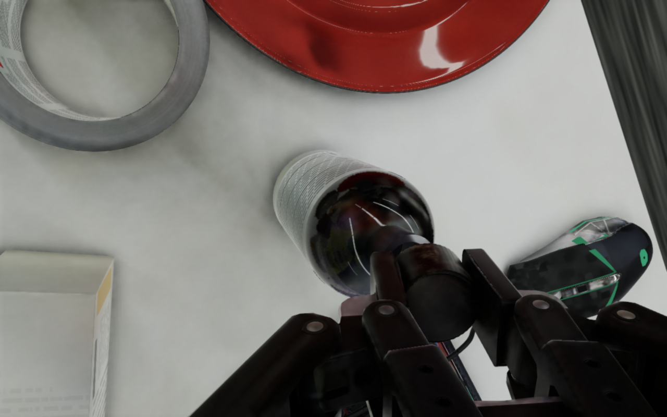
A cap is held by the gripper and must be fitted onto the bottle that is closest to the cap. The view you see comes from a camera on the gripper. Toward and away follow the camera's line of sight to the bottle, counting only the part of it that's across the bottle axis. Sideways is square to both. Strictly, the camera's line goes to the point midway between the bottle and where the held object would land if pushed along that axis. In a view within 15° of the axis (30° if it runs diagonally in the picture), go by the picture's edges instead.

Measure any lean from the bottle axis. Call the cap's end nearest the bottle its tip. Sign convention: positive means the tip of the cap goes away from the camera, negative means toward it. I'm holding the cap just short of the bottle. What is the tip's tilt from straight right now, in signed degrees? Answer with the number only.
7
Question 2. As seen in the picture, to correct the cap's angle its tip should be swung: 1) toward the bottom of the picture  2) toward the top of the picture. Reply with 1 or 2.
1
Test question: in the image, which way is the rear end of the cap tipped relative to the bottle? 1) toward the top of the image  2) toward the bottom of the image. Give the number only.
2
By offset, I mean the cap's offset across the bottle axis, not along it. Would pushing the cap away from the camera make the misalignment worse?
Yes
